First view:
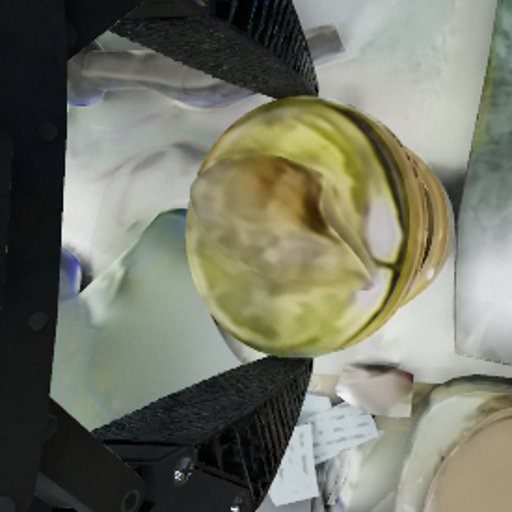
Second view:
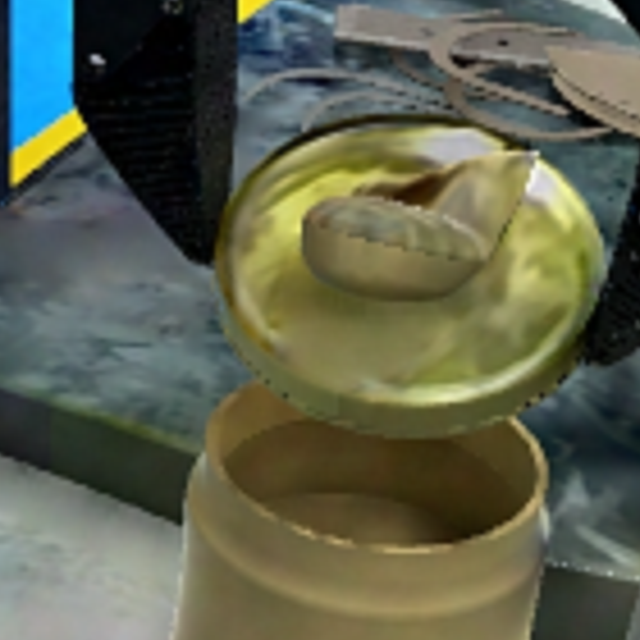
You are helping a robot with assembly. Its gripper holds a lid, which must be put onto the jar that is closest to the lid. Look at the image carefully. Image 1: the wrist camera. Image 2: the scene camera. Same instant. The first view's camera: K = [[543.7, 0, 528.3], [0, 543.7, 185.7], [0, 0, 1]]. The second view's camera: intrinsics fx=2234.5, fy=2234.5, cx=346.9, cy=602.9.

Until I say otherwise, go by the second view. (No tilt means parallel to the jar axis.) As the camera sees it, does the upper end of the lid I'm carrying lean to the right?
No
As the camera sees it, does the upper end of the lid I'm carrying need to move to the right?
Yes
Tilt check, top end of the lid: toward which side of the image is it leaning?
Left
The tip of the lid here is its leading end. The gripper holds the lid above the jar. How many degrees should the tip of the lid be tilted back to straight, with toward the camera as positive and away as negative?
+20°
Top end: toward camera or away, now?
toward
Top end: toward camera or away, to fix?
away
